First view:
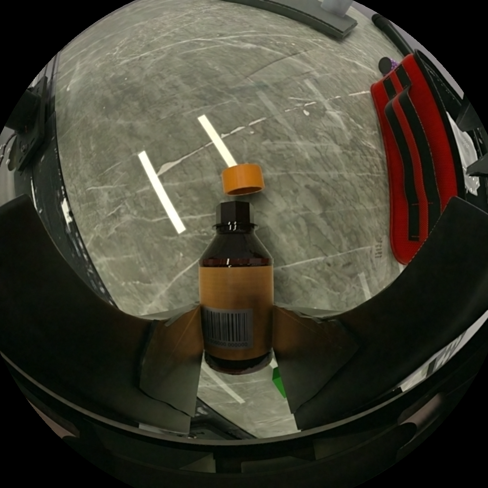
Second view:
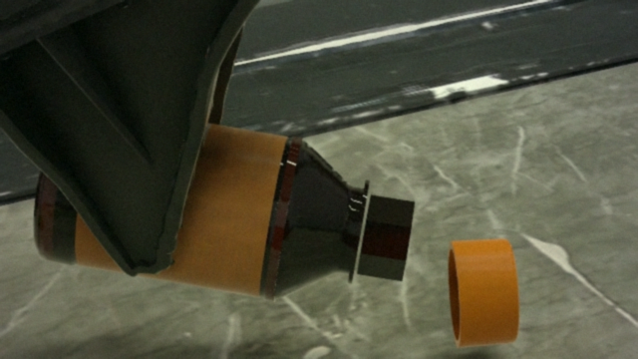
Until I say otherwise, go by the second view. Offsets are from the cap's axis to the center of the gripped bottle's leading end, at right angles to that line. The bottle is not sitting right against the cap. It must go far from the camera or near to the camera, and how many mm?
Near to the camera, by 1.5 mm.

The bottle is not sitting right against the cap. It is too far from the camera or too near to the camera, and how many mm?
Too far from the camera, by 1.5 mm.

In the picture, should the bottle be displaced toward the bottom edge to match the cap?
Yes

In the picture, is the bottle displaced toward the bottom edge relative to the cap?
No

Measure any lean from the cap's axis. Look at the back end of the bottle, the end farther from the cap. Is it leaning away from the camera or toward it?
Away

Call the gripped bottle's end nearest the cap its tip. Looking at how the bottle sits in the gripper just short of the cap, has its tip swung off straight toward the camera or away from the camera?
Its tip has swung 2° toward the camera.

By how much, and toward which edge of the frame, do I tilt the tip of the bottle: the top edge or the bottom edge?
14° toward the top edge
